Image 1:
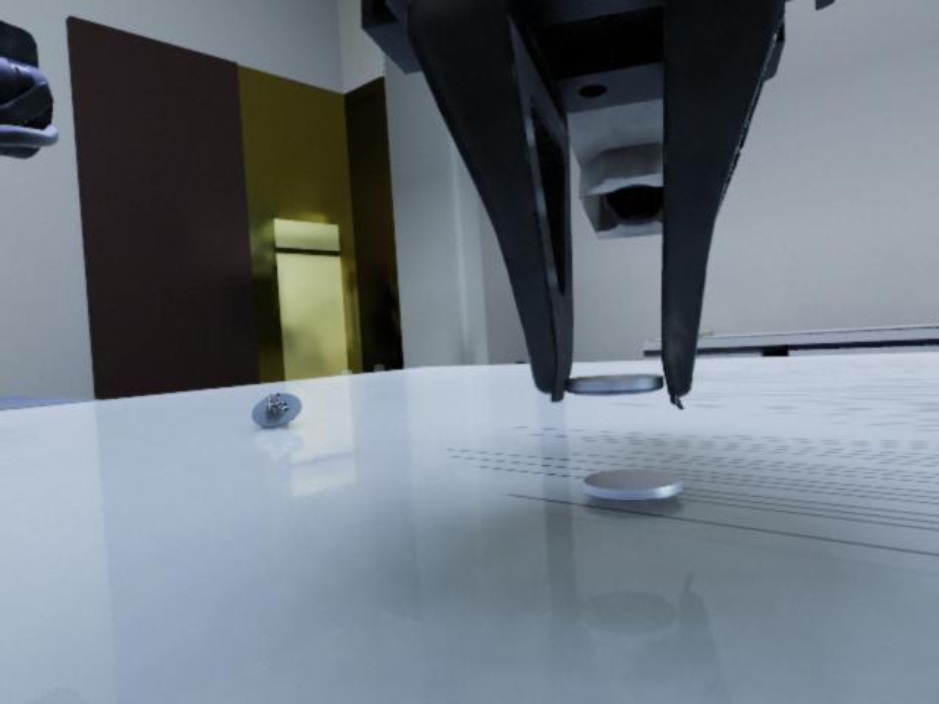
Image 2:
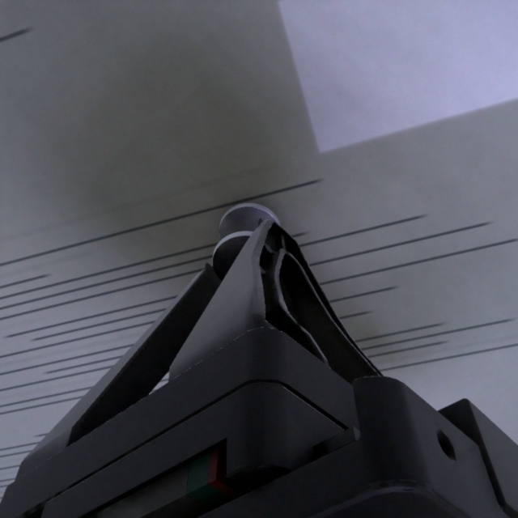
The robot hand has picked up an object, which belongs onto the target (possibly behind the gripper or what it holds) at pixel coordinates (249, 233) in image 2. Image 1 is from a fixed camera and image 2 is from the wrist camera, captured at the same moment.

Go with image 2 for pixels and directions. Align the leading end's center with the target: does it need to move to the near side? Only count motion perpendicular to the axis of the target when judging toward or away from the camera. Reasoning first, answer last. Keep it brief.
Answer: Image 2: leading end at [247, 257], target at [249, 233]
Image 1: leading end at [613, 392], target at [631, 478]
Let g be the gap along the axis, d the offset away from image 2's camera, and s the offset to the right in image 2
s ≈ -0.1 mm
In image 2 it looks 7.1 mm out along the axis: 0.54 g + 0.84 d = 7.1
In image 1 it looks 17.3 mm out along the axis: 0.98 g + 0.13 d + 0.17 s = 17.3
Solving: g = 18.1 mm, d = -3.2 mm
Final answer: No
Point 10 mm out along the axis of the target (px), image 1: [628, 430]
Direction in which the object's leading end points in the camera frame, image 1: [0.05, 1.00, 0.01]
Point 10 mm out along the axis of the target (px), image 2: [248, 250]
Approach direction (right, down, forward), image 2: [0.03, -0.58, 0.82]
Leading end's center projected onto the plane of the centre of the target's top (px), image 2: [250, 224]
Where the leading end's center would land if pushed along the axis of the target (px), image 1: [619, 480]
